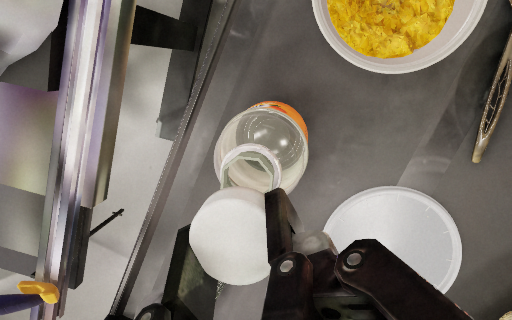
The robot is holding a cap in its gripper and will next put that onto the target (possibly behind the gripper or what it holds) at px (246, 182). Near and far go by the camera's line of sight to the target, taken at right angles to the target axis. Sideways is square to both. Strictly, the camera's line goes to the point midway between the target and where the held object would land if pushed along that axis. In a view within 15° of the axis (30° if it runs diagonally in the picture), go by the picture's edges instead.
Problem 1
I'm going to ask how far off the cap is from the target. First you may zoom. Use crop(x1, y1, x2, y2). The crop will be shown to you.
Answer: crop(140, 110, 340, 310)
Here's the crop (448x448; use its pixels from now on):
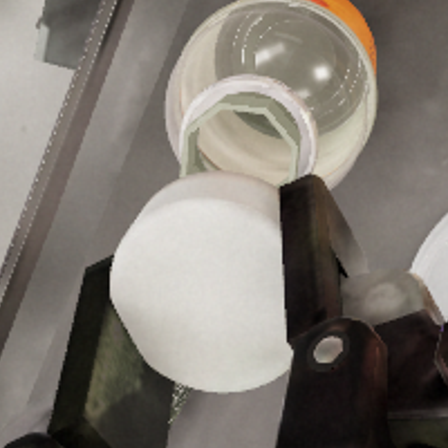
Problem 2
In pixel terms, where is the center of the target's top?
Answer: x=238, y=161
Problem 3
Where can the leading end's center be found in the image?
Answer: x=226, y=263
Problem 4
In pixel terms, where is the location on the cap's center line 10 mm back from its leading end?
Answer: x=214, y=289
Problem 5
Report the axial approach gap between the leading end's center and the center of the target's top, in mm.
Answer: 58 mm
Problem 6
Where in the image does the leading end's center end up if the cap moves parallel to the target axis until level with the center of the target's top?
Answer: x=266, y=169
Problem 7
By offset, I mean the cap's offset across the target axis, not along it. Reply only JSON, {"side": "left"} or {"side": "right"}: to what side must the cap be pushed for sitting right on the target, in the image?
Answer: {"side": "left"}
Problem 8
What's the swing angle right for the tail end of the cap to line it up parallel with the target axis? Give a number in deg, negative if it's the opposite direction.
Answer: 1
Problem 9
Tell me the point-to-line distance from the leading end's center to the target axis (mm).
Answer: 7 mm
